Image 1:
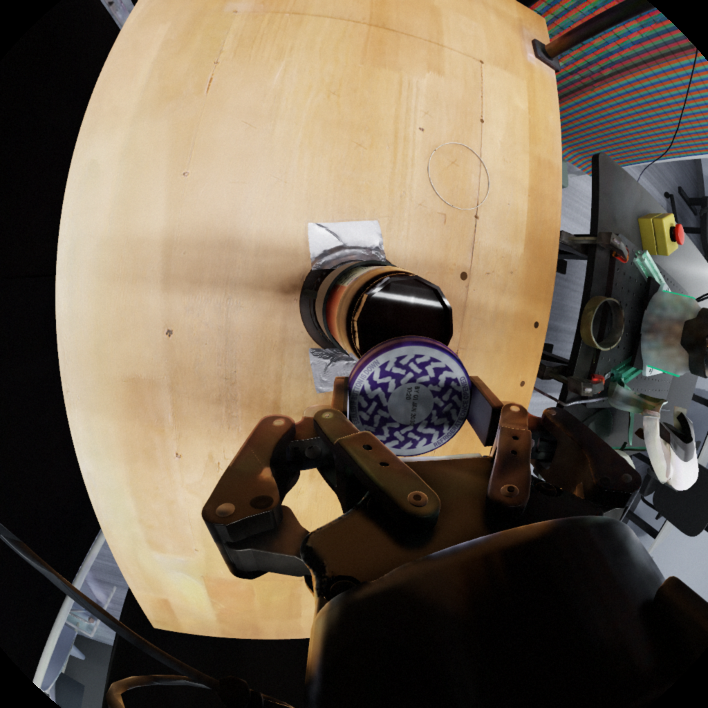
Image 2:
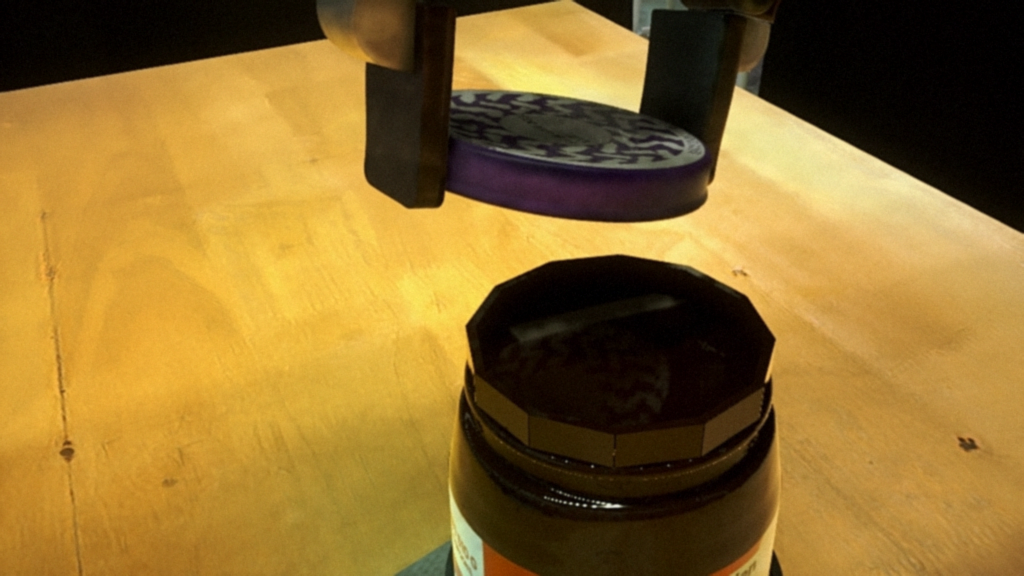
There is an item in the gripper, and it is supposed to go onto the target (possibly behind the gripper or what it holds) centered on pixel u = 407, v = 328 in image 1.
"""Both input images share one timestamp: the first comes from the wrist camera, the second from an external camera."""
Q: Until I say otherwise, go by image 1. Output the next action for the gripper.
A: Tilt the item's back end 13° to the right and 3° toward the top of the picture, pivoting on its leading end. Move the item 6 mm to the right and 33 mm toward the top of the picture. Then guide it straight on.
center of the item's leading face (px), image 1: (408, 396)
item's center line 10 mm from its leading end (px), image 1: (411, 405)
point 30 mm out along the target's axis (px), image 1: (431, 338)
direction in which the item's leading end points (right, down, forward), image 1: [0.01, -0.31, 0.95]
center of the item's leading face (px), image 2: (549, 169)
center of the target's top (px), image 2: (618, 331)
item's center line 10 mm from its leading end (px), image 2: (557, 123)
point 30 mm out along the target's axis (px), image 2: (624, 195)
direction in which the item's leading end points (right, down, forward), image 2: [-0.14, 0.92, 0.38]
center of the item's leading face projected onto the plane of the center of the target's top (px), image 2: (550, 252)
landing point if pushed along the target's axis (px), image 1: (395, 384)
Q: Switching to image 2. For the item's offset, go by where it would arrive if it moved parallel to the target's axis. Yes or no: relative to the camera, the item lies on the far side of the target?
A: Yes
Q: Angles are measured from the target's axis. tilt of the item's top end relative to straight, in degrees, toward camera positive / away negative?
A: -11°
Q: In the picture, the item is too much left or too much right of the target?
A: Too much left
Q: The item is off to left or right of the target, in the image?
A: Left
